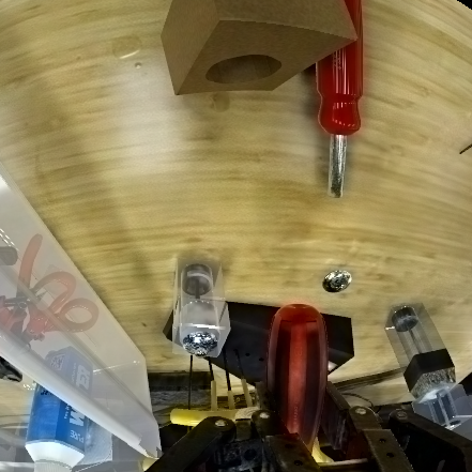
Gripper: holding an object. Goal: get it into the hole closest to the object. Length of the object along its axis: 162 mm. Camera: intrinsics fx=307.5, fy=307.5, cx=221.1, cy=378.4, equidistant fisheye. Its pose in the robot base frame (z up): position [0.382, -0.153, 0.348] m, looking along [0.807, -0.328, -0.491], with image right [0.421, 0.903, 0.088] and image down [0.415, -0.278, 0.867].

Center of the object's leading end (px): (298, 305)
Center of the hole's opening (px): (243, 70)
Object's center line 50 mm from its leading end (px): (295, 400)
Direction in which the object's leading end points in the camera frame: [-0.06, -0.91, -0.41]
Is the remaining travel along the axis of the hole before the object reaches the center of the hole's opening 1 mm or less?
No
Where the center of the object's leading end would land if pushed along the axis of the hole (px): (256, 69)
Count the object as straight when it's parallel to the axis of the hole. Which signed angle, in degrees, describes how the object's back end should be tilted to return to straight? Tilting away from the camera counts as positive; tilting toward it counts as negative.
+9°
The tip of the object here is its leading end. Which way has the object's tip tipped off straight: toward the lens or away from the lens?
Away from the lens, by 9°.
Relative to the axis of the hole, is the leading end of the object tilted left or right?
Right
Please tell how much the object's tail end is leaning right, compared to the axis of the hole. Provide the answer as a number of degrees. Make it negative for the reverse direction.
-6
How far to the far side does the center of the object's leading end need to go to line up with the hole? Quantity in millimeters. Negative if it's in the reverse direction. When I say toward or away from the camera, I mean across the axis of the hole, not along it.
-1.7
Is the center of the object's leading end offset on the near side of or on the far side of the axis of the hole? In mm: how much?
Far side, 1.7 mm
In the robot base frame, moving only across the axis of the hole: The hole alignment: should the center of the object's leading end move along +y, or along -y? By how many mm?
-y, 5.3 mm
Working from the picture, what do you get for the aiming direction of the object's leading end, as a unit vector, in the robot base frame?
[-0.74, 0.33, -0.59]
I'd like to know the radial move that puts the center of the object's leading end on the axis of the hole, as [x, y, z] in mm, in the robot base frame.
[-1.8, -5.3, 0.7]
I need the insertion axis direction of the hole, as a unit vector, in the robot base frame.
[-0.85, 0.23, -0.47]
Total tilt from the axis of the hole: 11 degrees
